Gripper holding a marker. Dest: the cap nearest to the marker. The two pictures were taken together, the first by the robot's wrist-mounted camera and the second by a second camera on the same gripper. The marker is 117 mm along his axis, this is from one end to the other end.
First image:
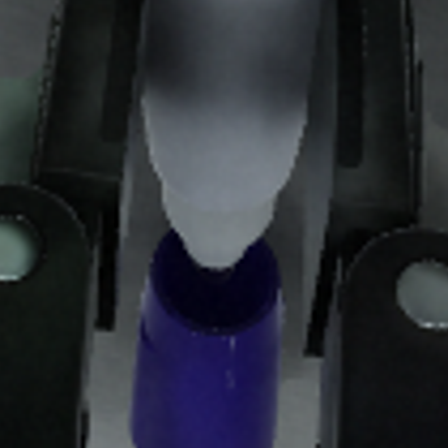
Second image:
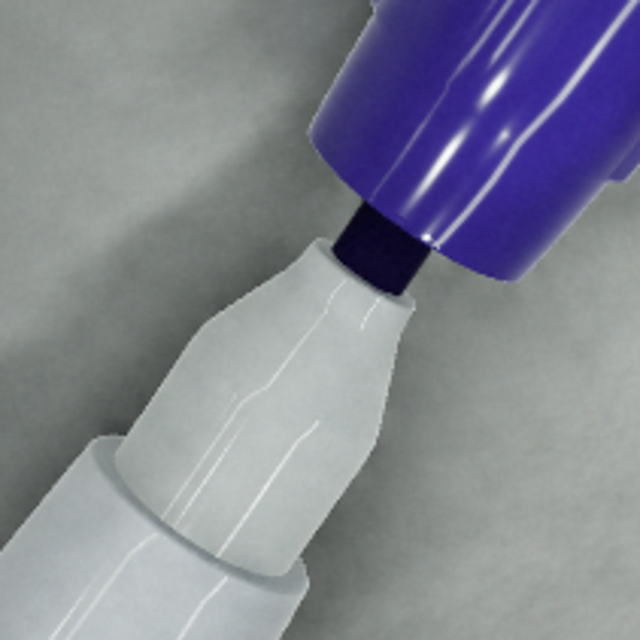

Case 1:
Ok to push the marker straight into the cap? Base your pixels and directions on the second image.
Yes. It's lined up and straight, so push it straight in.
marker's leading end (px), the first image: (216, 272)
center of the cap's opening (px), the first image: (215, 273)
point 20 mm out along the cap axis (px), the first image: (225, 160)
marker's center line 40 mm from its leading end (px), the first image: (233, 40)
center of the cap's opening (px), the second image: (414, 204)
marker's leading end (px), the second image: (410, 204)
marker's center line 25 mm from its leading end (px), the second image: (166, 560)
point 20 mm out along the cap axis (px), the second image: (213, 484)
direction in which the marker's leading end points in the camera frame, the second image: [0.53, -0.79, -0.32]
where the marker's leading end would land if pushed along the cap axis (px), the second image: (411, 202)
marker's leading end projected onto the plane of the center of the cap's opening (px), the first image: (216, 273)
